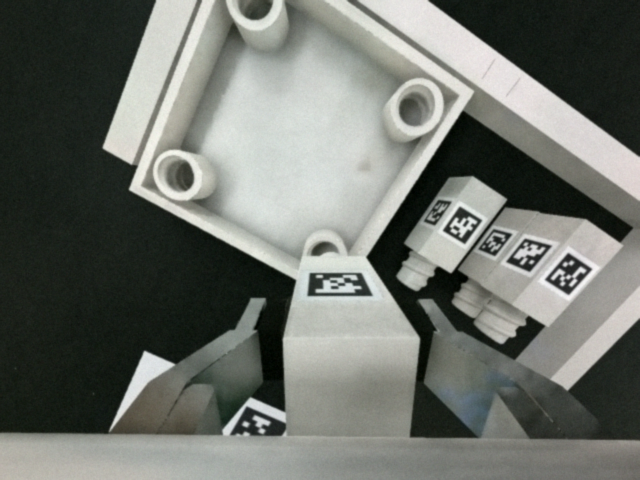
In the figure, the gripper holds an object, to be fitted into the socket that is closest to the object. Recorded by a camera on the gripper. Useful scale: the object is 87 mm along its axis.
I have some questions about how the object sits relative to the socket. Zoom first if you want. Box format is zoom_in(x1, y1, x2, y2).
zoom_in(230, 180, 410, 360)
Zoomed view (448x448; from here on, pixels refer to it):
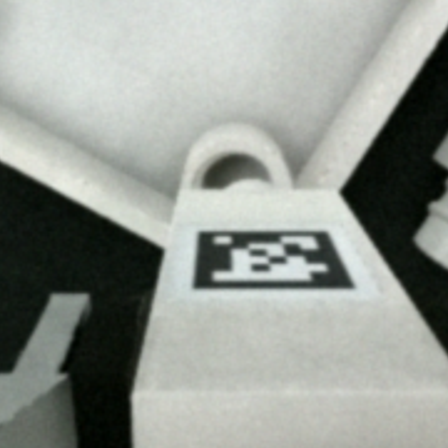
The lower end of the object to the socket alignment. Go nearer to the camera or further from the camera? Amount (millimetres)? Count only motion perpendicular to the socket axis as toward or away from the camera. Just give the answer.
1.8 mm further
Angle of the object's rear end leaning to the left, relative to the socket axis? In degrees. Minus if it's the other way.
-0.6
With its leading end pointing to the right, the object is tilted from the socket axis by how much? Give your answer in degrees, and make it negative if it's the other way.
-0.6
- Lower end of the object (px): (250, 218)
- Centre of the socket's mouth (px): (233, 191)
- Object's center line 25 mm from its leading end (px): (257, 262)
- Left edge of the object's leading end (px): (208, 222)
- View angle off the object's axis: 19.8°
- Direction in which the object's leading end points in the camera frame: [-0.01, -0.22, 0.98]
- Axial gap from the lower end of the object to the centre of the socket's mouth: 28.8 mm
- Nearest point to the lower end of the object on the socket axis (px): (235, 227)
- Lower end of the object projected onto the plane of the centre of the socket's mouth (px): (246, 184)
